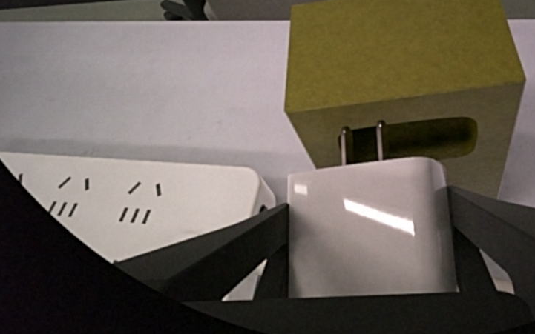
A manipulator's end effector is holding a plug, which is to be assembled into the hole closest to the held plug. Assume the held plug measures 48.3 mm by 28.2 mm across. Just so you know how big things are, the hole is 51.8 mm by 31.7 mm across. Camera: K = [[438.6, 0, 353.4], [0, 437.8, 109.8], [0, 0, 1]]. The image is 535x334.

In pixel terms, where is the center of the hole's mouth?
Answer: [407, 144]
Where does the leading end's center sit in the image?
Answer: [363, 123]
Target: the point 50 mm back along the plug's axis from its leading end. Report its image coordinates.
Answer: [372, 286]
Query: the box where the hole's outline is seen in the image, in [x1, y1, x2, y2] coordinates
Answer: [337, 117, 477, 167]
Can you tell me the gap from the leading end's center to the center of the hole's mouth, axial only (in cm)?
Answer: 0.48 cm
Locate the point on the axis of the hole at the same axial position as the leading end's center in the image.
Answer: [409, 155]
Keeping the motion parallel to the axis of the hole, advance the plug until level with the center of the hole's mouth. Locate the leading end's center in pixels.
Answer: [363, 111]
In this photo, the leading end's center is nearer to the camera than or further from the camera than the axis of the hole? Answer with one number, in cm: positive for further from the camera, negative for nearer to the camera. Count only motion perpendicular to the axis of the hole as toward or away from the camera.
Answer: -2.45
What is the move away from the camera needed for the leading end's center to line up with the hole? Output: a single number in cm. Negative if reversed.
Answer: +2.45
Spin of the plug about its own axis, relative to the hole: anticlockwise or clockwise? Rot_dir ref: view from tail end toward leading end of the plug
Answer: anticlockwise
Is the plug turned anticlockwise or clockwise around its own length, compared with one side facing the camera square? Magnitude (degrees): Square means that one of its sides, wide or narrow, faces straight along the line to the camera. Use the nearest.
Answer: anticlockwise, 23°
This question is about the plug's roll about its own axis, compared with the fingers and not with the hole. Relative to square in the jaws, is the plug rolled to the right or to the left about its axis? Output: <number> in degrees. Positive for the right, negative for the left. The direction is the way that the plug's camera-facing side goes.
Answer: -21
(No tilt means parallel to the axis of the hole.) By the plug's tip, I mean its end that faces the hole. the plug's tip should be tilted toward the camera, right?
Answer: no
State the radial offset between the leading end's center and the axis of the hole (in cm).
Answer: 2.86 cm
